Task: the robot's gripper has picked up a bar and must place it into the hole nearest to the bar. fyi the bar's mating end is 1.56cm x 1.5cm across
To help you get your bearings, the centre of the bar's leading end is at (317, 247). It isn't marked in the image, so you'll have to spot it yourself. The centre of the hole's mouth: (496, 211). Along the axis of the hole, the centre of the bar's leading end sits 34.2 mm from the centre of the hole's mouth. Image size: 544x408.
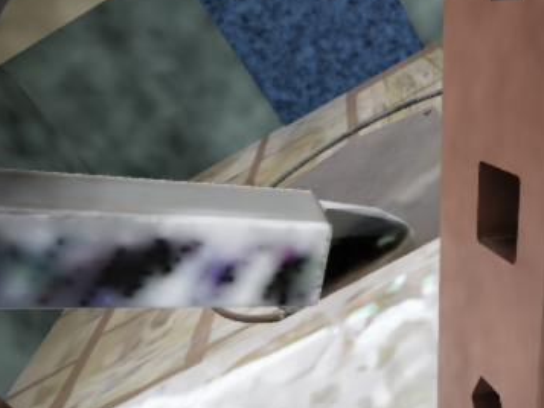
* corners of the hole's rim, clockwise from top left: (479, 159), (520, 176), (516, 267), (476, 241)
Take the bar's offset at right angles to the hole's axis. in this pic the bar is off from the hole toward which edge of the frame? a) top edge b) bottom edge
b
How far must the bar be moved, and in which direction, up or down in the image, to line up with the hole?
2.9 mm up
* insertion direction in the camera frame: [0.92, -0.10, 0.37]
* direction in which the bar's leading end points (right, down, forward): [0.91, 0.04, 0.42]
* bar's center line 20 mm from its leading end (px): (192, 244)
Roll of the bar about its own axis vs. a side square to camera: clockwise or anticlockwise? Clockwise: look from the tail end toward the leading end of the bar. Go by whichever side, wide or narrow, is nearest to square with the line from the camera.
clockwise
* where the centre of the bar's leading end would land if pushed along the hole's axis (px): (496, 226)
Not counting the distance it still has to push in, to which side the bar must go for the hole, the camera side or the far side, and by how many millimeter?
To the camera side, 0.9 mm.
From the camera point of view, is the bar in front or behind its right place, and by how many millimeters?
Behind, 0.9 mm
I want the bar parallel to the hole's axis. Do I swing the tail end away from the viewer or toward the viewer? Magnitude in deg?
3° away
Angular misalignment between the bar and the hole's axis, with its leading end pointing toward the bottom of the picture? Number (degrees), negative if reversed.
+8
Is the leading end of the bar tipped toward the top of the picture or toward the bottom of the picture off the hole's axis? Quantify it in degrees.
8° down
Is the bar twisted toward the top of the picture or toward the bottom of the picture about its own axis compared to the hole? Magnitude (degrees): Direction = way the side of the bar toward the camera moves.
10° down
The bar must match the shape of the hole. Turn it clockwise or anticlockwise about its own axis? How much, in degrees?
10° anticlockwise
